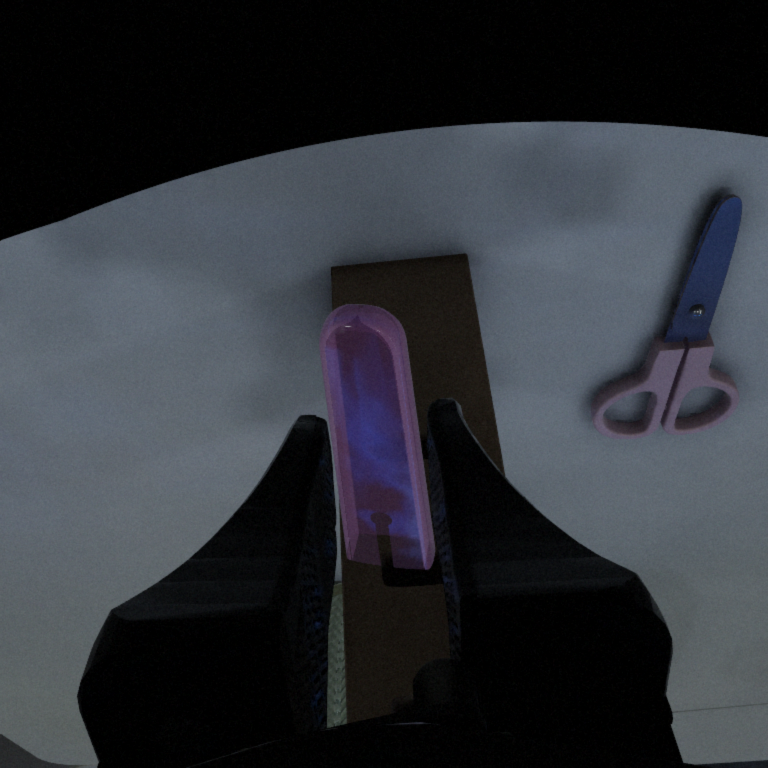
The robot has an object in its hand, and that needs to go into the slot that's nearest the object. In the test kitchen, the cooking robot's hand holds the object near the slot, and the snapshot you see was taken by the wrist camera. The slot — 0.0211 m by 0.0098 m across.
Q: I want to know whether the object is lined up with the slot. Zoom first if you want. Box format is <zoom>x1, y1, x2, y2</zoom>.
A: <zoom>230, 270, 580, 620</zoom>
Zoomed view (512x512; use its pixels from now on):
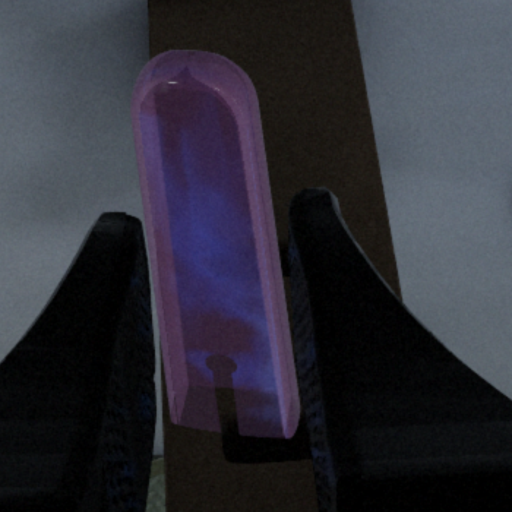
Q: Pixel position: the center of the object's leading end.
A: [235, 411]
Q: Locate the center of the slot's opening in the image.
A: [287, 432]
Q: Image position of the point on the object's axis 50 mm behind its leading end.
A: [204, 179]
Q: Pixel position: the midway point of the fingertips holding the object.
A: [217, 273]
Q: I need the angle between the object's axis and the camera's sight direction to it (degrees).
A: 33°
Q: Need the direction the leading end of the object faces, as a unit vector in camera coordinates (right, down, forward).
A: [0.08, 0.69, 0.72]
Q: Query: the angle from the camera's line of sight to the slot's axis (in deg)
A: 26°
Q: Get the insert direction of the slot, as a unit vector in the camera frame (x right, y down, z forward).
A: [0.08, 0.61, 0.79]
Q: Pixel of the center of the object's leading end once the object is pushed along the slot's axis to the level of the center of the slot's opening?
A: [242, 457]
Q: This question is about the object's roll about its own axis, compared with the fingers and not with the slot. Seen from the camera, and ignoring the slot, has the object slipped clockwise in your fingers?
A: Yes
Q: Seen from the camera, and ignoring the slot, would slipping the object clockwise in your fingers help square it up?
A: No
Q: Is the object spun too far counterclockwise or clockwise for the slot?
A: Clockwise
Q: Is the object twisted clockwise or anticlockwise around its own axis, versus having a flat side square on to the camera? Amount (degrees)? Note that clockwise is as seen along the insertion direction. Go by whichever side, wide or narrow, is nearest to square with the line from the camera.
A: clockwise, 17°
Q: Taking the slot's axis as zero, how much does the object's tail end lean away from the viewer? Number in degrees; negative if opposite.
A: +6
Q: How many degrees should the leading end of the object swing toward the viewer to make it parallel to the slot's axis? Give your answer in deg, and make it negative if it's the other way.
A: -6
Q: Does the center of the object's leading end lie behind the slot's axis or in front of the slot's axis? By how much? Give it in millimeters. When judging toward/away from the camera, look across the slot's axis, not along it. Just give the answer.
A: in front, 3.4 mm
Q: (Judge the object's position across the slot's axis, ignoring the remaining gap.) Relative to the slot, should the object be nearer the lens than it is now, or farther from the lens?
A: Farther
